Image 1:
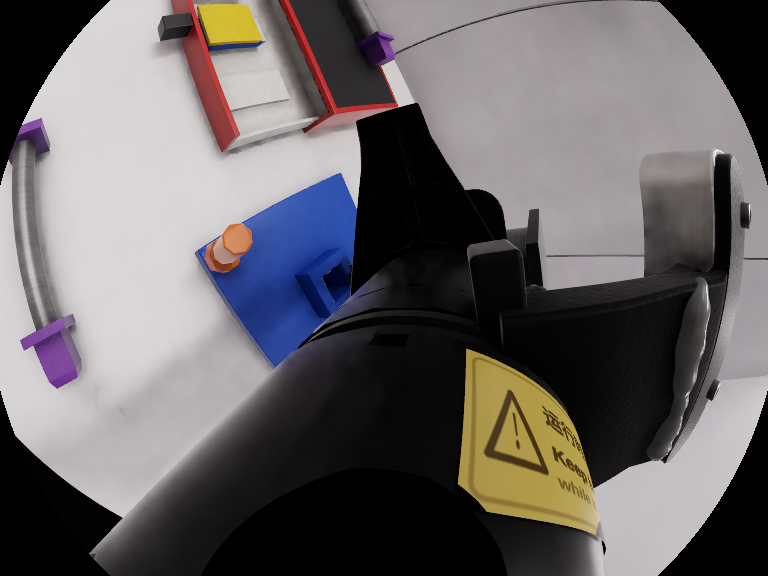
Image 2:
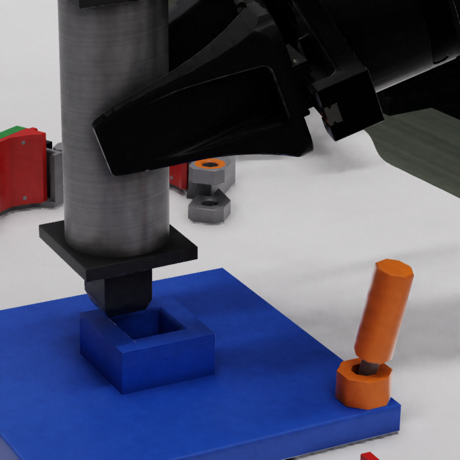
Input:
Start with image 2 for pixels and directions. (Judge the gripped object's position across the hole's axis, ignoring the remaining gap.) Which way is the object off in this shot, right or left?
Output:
It's off to the left.
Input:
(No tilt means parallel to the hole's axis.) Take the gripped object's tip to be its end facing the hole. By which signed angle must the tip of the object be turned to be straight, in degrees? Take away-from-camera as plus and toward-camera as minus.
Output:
-2°
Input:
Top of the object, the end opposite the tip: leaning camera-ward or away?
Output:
Camera-ward
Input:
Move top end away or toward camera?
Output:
away
